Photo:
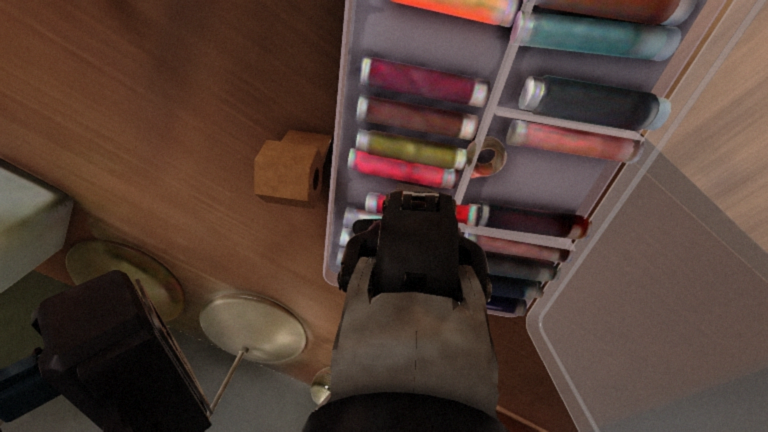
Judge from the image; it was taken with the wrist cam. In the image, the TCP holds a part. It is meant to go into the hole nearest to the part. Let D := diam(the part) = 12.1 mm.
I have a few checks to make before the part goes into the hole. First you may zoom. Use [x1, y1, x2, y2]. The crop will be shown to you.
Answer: [310, 140, 420, 250]
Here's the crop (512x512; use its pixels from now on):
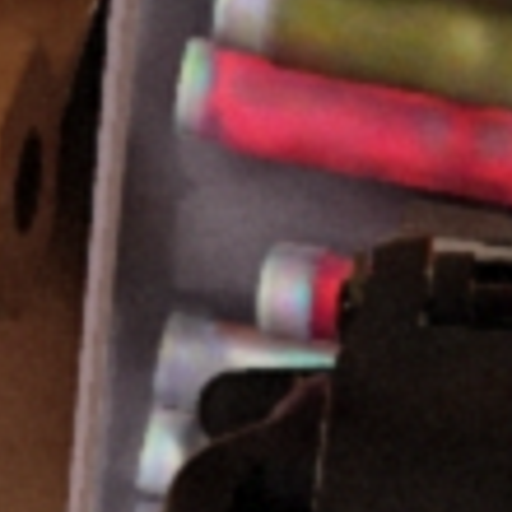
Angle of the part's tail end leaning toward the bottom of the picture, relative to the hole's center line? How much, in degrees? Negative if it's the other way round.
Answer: -1
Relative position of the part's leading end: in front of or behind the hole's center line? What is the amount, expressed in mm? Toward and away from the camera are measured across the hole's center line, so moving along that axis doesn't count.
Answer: Can't tell exactly from this view: probably between 5.0 mm in front and 6.0 mm behind. A closer look or another angle would help.
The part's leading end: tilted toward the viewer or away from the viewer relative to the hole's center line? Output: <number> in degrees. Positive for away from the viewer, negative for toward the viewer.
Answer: 11
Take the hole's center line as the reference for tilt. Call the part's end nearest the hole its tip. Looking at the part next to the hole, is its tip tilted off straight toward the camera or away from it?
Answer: Its tip is tilted off away from the camera.
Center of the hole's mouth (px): (28, 181)
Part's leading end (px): (271, 290)
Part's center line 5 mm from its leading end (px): (310, 295)
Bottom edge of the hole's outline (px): (22, 236)
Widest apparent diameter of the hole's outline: 110 px
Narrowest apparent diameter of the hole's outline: 25 px
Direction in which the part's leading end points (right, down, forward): [-0.97, -0.13, 0.20]
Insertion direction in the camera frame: [-0.99, -0.14, 0.00]
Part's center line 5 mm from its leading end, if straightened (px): (311, 296)
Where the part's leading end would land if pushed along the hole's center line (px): (19, 255)
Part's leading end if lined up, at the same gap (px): (281, 216)
